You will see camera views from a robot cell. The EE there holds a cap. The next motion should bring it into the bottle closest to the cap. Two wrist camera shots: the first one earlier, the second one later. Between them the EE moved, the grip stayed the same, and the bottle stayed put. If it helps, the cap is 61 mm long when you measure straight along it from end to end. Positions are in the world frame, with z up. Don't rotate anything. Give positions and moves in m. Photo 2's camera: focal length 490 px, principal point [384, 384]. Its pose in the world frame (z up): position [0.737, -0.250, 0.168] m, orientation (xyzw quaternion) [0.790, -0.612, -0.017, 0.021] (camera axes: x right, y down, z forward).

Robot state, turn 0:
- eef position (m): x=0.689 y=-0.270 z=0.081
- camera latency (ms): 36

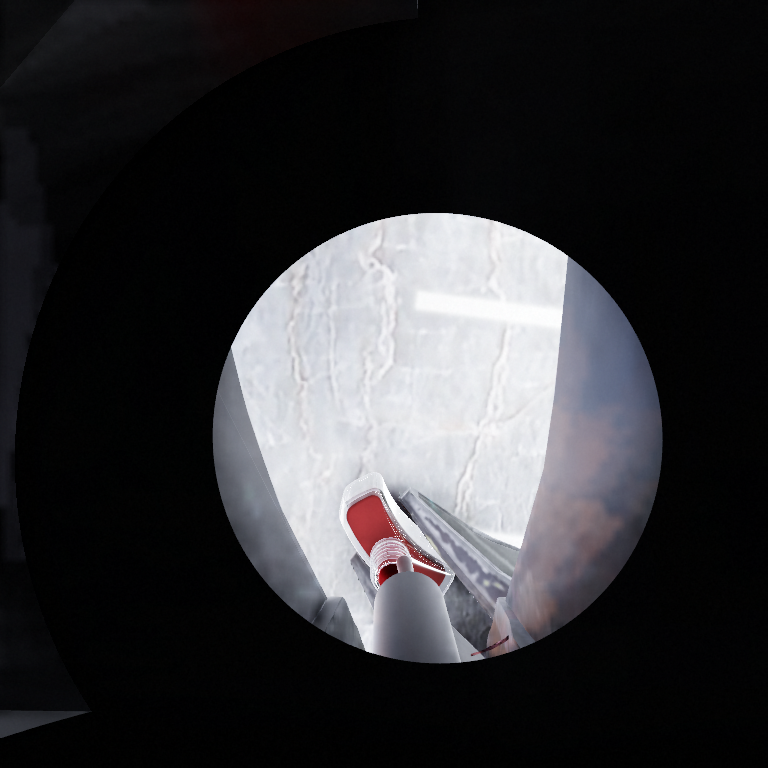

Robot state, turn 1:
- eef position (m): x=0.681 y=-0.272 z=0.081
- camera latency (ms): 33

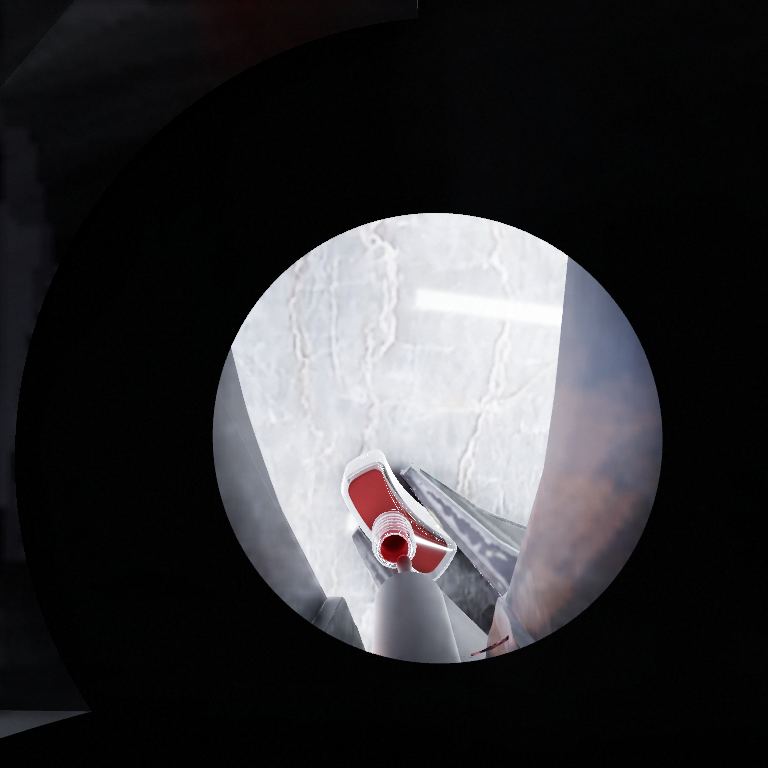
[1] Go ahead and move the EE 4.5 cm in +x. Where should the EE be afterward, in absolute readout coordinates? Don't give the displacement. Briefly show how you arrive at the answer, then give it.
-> Now at x=0.681 y=-0.272 z=0.081
Move by x=0.045 y=0.000 z=0.000
x: 0.681 + 0.045 = 0.726
y: -0.272 + 0.000 = -0.272
z: 0.081 + 0.000 = 0.081
=> x=0.726 y=-0.272 z=0.081

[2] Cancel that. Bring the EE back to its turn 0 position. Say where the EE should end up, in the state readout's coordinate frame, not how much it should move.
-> x=0.689 y=-0.270 z=0.081
